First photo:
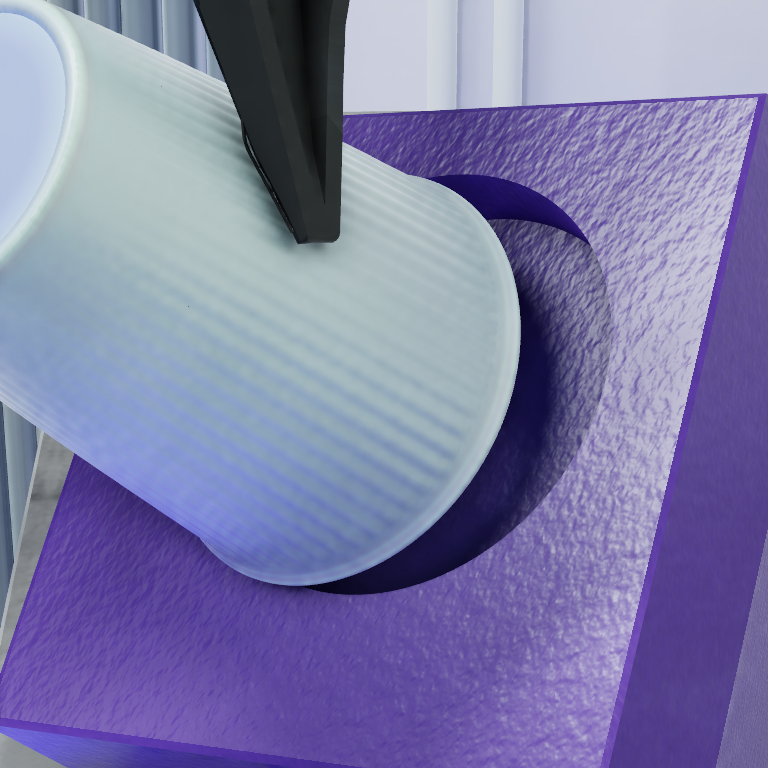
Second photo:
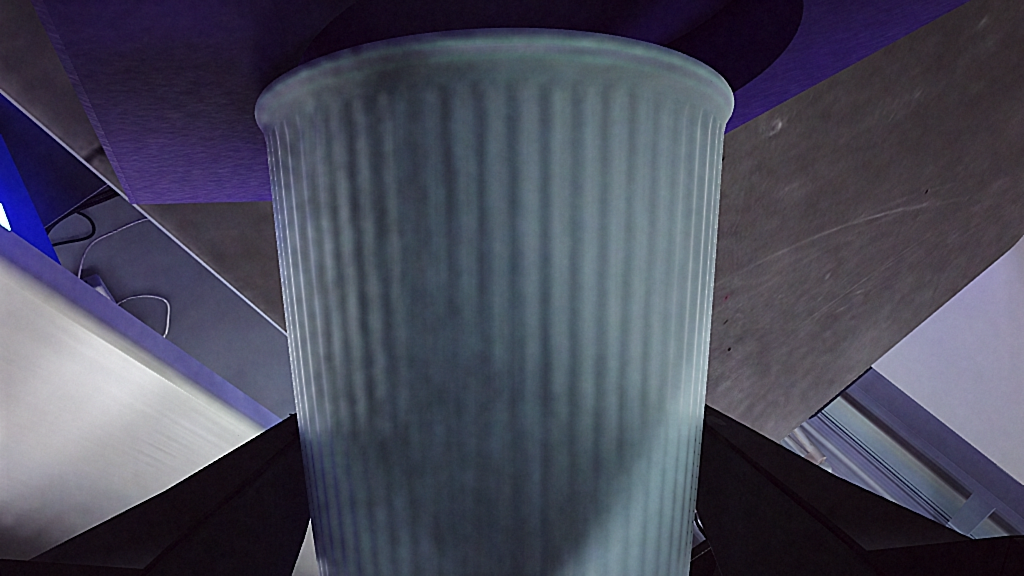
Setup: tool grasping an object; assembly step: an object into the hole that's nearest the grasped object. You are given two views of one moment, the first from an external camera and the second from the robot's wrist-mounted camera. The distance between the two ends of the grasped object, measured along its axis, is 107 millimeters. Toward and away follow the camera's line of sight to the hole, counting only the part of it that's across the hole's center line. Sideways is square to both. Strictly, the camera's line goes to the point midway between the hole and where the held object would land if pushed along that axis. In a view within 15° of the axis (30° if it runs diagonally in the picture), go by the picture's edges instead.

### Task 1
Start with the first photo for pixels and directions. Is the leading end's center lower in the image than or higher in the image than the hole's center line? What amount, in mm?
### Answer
lower, 7.9 mm
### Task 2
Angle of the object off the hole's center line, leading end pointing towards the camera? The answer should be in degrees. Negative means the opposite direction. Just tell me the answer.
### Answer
0.5
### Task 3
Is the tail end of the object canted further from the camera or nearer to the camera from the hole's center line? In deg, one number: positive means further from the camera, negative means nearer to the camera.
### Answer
0.5
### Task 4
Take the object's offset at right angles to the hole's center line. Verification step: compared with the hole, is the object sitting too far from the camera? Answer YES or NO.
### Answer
YES
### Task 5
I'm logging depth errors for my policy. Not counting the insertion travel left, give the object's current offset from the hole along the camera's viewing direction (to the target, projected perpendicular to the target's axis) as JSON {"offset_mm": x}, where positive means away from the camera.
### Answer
{"offset_mm": 6.2}
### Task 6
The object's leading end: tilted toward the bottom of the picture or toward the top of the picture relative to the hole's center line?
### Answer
up
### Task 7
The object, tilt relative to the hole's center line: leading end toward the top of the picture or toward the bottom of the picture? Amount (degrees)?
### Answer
up, 7.0 degrees
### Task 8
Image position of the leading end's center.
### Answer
[340, 377]
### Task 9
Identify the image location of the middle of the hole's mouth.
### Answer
[400, 376]
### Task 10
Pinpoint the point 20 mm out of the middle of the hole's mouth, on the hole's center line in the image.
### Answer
[348, 329]
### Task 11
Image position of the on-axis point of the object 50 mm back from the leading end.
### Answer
[174, 279]
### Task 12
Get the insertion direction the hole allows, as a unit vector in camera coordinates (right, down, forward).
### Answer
[0.49, 0.44, 0.75]
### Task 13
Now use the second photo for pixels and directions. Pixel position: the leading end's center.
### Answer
[493, 120]
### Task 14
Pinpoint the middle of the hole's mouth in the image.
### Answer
[543, 82]
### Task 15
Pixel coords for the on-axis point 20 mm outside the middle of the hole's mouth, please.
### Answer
[558, 187]
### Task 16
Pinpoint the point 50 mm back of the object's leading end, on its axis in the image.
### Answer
[499, 396]
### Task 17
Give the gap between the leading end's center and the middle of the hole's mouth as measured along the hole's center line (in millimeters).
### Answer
6.1 mm
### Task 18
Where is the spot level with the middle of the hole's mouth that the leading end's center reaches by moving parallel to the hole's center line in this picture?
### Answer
[489, 88]
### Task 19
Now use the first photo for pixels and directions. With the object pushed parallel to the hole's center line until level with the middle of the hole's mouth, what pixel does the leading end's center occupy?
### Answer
[355, 391]
